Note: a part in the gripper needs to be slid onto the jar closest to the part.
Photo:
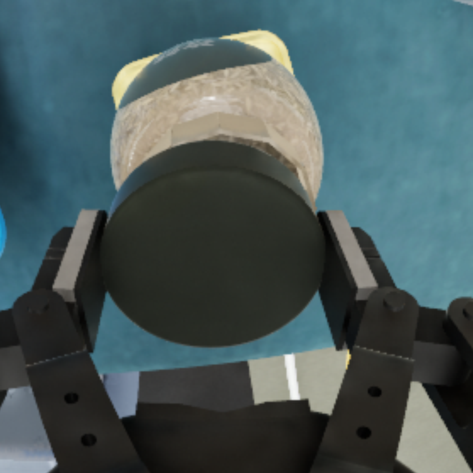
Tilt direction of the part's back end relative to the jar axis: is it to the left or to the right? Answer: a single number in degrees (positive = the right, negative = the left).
-1

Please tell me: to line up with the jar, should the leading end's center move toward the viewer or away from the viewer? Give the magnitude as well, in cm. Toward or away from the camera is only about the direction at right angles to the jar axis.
0.47 cm toward

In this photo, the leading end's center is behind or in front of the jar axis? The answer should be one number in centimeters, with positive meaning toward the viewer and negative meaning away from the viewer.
-0.47
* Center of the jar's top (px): [225, 216]
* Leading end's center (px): [211, 233]
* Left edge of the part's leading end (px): [111, 241]
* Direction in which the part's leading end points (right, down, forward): [-0.08, -0.39, 0.92]
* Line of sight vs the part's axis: 34°
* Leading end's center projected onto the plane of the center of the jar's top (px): [211, 231]
